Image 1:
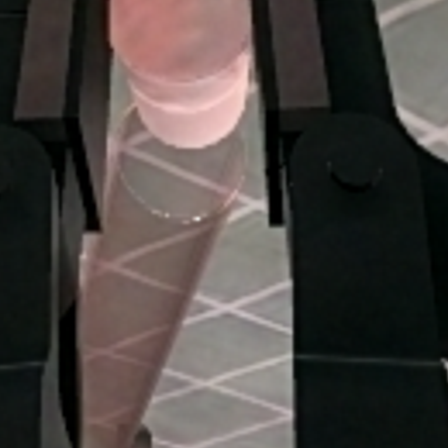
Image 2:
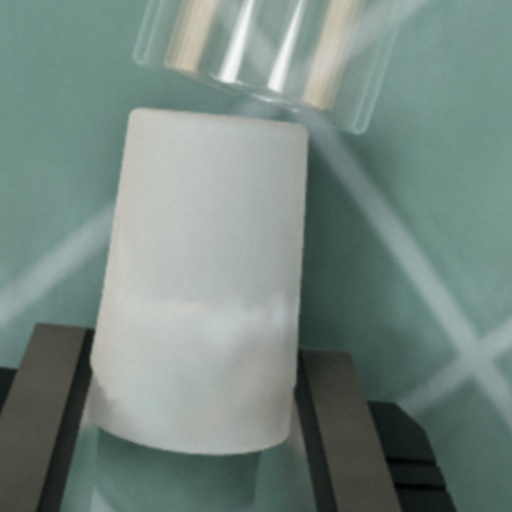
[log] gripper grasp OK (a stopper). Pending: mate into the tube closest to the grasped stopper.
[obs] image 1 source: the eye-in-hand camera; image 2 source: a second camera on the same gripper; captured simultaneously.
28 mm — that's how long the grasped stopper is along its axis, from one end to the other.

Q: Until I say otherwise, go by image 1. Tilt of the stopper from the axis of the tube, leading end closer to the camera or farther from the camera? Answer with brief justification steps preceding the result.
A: Leading end at (190, 95)
20 mm back along its center line: (183, 33)
If it were straight, that would be at (212, 24)
The difference has a component of 16.7 px closer to the camera
At about 6.64 px/mm, that's 16.7 / 6.64 = 2.5 mm
Its back end leans asin(2.5 / 20) = 7° that way, so its leading end points farther from the camera
Answer: farther
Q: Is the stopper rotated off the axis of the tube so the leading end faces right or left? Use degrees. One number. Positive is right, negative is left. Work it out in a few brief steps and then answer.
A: Leading end at (190, 95)
20 mm back along its center line: (183, 33)
If it were straight, that would be at (212, 24)
The difference has a component of 25.6 px left
At about 7.56 px/mm, that's 25.6 / 7.56 = 3.4 mm
Its back end leans asin(3.4 / 20) = 10° that way, so its leading end points right
Answer: 10
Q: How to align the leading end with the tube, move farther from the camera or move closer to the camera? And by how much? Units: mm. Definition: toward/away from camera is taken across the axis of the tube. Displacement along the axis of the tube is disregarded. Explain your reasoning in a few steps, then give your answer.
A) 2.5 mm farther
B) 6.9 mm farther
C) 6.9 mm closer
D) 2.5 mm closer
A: Image 1: leading end at (190, 95), tube at (179, 150)
Image 2: leading end at (219, 115), tube at (248, 94)
Let g be the gap along the axis, d the offset away from image 1's camera, and s the offset to the right in image 1
s ≈ -0.9 mm
In image 1 it looks 7.5 mm out along the axis: 0.44 g + 0.9 d + 0.01 s = 7.5
In image 2 it looks 2.6 mm out along the axis: 1.0 g - 0.04 d + 0.02 s = 2.6
Solving: g = 2.9 mm, d = 6.9 mm
Answer: C
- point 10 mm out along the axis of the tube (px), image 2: (212, 210)
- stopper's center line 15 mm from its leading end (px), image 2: (203, 281)
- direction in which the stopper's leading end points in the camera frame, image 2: [0.08, -0.97, -0.21]
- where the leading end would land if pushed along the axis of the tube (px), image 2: (228, 85)
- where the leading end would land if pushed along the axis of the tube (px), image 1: (187, 104)
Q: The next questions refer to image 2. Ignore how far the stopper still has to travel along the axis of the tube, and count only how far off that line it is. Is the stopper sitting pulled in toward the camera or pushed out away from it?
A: Pushed out away from the camera, 6.8 mm.
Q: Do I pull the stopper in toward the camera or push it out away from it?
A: Pull it in toward the camera, 6.8 mm.
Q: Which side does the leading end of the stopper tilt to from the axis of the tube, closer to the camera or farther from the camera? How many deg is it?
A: 3° farther
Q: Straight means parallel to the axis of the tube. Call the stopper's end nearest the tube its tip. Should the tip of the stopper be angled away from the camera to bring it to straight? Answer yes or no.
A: no
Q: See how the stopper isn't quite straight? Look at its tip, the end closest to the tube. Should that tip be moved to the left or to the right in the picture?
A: Right
